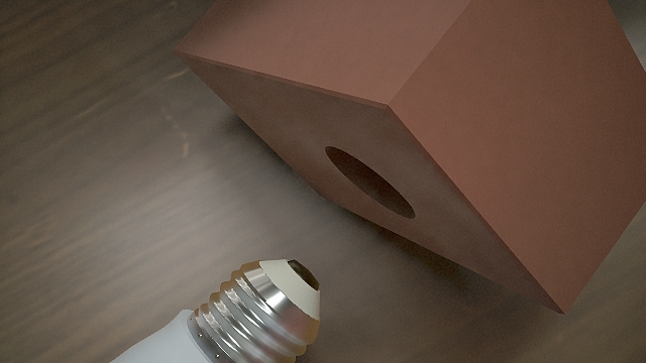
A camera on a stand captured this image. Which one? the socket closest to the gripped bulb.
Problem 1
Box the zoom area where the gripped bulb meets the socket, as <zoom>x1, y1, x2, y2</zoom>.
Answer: <zoom>120, 23, 460, 363</zoom>
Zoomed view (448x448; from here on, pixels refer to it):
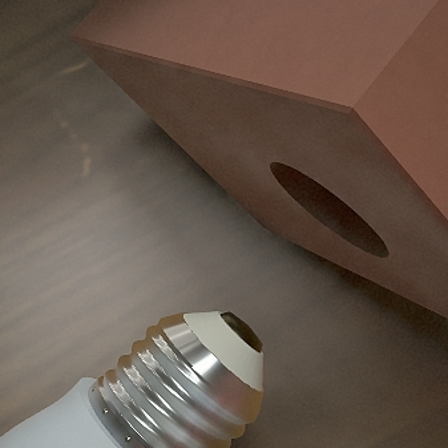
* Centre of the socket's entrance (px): (328, 210)
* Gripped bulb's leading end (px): (248, 325)
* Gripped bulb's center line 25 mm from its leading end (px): (151, 426)
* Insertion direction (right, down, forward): [0.62, -0.77, 0.16]
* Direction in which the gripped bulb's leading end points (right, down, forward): [0.69, -0.72, -0.01]
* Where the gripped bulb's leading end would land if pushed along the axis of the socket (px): (331, 220)
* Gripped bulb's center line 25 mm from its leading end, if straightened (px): (159, 438)
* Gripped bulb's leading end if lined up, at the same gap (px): (243, 318)
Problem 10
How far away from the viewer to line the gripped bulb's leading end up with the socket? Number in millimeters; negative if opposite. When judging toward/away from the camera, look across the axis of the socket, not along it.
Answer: -5.1
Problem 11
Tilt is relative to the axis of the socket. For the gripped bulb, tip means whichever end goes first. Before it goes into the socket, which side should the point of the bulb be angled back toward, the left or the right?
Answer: It should be angled back toward the left.
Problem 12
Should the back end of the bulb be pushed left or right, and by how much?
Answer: Right, 5°
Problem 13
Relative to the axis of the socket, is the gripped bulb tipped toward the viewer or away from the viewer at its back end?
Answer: Away
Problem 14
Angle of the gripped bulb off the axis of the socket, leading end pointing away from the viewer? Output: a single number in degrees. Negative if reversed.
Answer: -10
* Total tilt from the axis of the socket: 11°
